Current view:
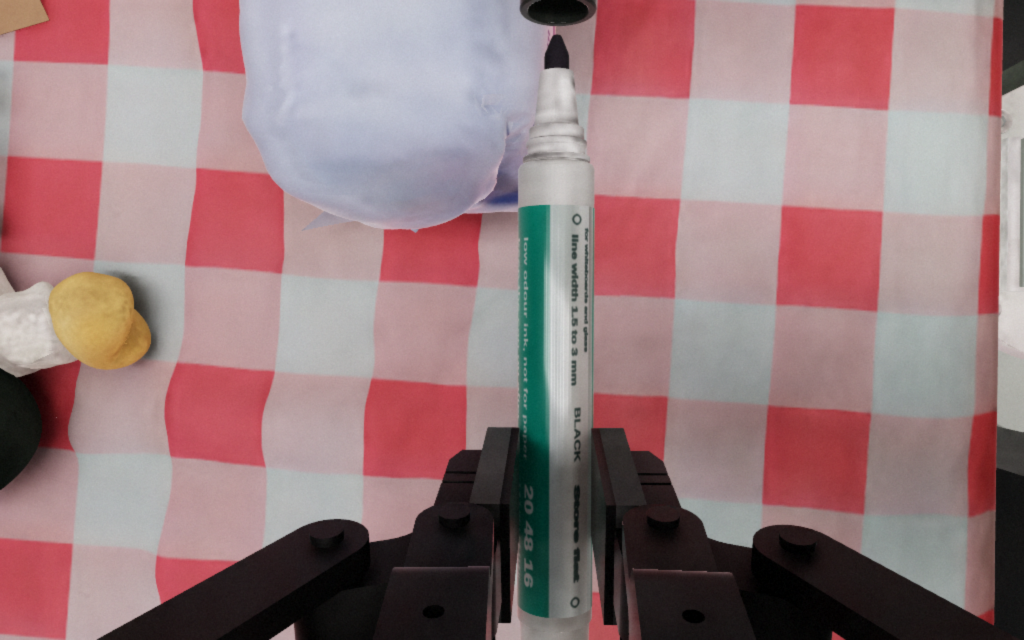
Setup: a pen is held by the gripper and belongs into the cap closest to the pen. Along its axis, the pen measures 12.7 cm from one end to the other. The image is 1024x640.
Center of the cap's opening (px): [558, 11]
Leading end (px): [556, 35]
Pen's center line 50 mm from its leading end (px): [556, 279]
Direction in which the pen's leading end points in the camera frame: [0.00, -1.00, -0.04]
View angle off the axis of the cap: 67°
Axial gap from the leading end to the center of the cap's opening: 6.9 mm
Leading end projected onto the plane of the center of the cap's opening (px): [557, 2]
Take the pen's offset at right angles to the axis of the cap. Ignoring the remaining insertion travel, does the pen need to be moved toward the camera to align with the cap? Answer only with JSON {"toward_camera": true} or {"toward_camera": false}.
{"toward_camera": false}
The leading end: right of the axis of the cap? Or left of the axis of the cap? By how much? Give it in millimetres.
Left, 0.2 mm
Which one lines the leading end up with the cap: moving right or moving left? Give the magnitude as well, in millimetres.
Right, 0.2 mm
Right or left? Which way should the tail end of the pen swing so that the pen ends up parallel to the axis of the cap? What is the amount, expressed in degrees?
Left, 1°
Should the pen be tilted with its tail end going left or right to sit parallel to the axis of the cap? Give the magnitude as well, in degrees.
Left, 1°
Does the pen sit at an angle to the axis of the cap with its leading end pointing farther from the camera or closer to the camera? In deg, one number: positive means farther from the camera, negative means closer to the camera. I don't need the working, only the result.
-2
